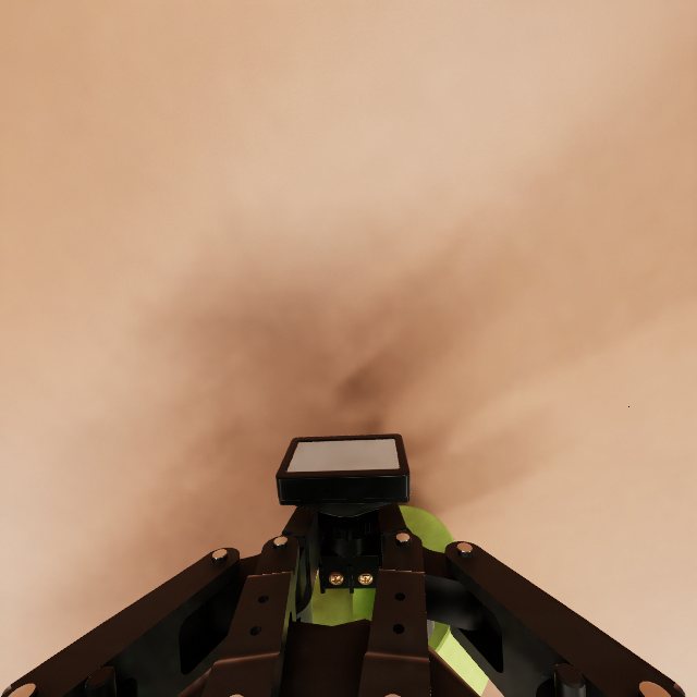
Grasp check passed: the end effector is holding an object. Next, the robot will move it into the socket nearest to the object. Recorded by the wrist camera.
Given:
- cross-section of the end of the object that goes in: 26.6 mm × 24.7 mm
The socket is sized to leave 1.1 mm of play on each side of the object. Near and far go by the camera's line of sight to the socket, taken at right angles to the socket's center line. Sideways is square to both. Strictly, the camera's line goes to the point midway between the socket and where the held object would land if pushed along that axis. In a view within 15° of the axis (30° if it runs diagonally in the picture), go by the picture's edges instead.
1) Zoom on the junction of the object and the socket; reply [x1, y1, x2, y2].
[160, 360, 470, 670]
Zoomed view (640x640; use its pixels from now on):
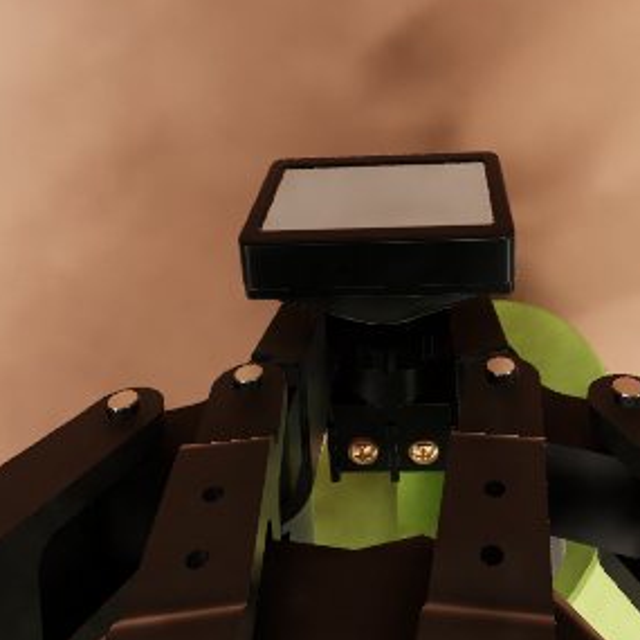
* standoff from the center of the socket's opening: 10 mm
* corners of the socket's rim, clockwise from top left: [396, 416], [502, 373], [522, 493], [397, 540]
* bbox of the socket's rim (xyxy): [396, 373, 522, 540]
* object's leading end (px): [397, 434]
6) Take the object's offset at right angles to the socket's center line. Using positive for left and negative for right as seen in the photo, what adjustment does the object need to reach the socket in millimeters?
-7 mm
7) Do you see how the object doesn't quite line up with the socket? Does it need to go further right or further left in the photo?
It needs to go further right.
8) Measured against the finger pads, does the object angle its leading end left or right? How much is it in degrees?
0°
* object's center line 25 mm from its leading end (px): [390, 336]
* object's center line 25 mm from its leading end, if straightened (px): [338, 361]
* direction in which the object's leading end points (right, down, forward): [0.06, 0.98, 0.21]
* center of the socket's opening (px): [453, 451]
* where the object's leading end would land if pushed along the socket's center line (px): [418, 460]
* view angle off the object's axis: 44°
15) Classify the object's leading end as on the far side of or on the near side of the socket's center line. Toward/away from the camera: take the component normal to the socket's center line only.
far side
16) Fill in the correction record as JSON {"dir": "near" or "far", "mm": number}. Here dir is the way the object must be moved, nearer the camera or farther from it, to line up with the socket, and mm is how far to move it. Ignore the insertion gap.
{"dir": "near", "mm": 6}
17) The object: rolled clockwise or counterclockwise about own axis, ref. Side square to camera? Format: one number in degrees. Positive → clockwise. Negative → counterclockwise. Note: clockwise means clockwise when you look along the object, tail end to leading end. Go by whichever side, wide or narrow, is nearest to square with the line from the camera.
6
